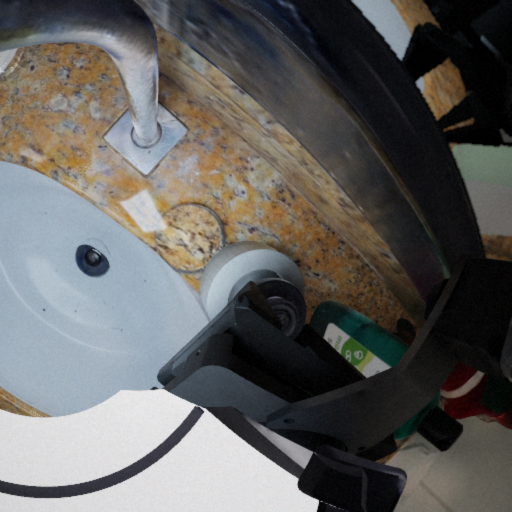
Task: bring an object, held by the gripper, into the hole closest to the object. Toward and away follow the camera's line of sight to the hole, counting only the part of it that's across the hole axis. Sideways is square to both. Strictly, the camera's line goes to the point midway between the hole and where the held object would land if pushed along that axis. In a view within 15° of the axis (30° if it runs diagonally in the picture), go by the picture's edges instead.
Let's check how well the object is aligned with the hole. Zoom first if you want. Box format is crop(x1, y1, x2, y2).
crop(180, 210, 330, 360)
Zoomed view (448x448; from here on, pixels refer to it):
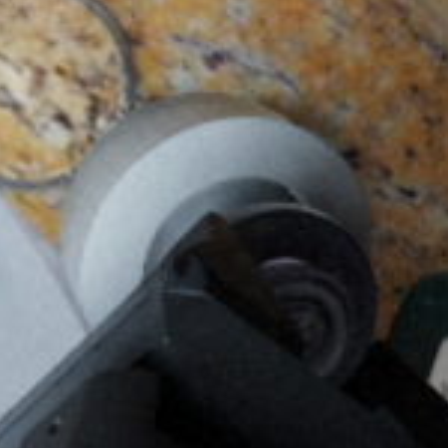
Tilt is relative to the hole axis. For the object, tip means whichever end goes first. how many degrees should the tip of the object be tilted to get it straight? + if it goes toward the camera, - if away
+13°
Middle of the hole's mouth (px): (237, 271)
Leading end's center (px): (272, 309)
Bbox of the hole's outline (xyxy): [142, 177, 325, 357]
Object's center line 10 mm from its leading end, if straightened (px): (290, 328)
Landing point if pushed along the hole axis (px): (236, 270)
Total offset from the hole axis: 0.3 mm
